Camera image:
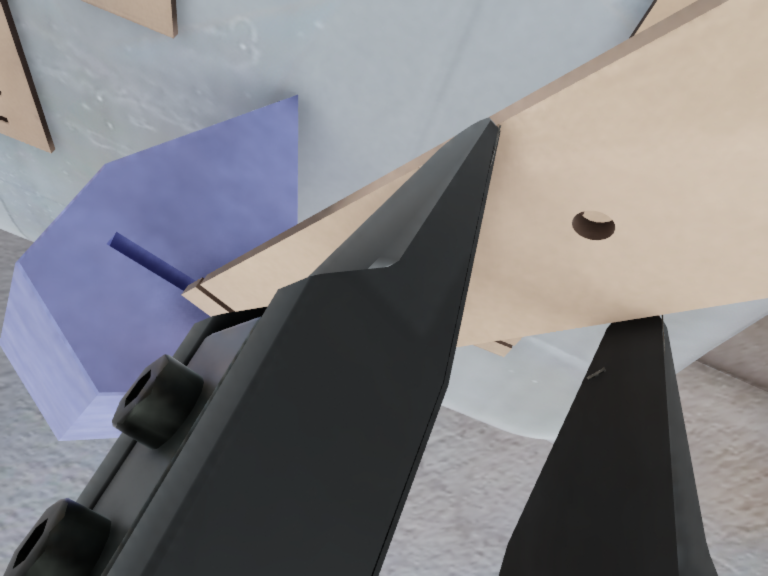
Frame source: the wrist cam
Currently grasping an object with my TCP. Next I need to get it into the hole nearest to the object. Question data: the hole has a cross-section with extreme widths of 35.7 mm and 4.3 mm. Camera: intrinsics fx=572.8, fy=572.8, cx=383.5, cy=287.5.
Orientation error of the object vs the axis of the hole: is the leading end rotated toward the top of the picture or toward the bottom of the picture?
Up
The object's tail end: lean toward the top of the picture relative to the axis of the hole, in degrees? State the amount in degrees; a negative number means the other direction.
-9
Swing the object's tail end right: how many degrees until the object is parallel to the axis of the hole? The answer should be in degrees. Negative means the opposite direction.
-4
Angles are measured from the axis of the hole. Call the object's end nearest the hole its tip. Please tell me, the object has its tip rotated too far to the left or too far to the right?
Too far to the left.
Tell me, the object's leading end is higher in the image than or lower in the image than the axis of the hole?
Lower
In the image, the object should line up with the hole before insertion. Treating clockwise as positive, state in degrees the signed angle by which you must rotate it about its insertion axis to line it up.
-3°
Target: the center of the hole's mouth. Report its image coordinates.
[176, 277]
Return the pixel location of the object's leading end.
[240, 331]
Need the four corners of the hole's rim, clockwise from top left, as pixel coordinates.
[116, 231], [239, 307], [232, 320], [106, 244]
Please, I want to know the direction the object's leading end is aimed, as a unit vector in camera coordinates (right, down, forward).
[-0.61, 0.19, 0.77]
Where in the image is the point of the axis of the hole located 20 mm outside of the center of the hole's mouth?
[200, 245]
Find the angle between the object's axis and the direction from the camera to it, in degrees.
25°
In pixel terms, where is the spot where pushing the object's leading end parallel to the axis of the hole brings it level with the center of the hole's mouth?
[231, 338]
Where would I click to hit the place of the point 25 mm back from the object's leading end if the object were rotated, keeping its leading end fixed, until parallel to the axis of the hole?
[282, 297]
